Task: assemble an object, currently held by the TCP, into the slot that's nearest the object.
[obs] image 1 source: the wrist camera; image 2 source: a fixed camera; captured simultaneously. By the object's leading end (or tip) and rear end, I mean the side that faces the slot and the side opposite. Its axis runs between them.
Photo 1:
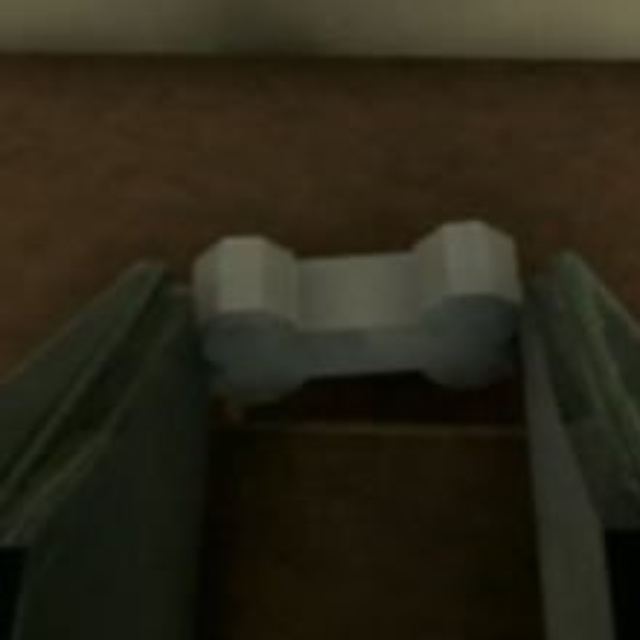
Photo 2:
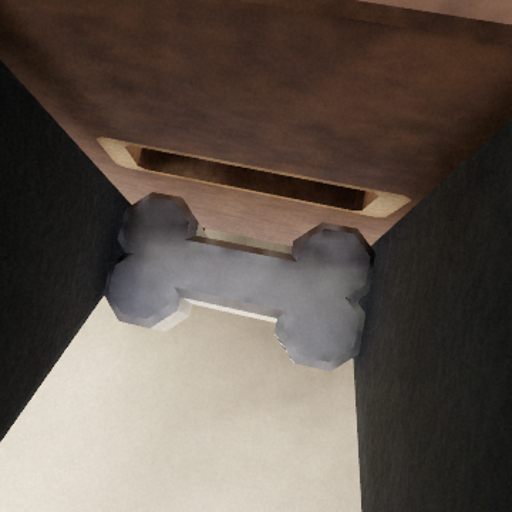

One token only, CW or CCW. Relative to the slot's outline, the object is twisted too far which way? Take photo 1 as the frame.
CCW

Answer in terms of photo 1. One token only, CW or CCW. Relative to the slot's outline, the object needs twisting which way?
CW

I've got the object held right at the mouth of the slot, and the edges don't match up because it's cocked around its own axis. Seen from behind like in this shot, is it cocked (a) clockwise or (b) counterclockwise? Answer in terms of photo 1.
b

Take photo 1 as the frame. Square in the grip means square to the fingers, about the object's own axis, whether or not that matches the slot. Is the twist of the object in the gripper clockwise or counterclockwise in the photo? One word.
counterclockwise

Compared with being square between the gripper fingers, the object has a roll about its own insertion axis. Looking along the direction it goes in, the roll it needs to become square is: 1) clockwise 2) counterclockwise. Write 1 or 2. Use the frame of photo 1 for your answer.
1

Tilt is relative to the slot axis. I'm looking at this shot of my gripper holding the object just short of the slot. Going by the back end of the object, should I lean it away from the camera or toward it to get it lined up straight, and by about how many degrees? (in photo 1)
Away from the camera, 4°

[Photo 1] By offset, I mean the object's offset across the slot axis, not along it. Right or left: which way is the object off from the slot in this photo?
It's off to the left.

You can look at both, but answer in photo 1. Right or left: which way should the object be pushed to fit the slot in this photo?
It should be pushed to the right.
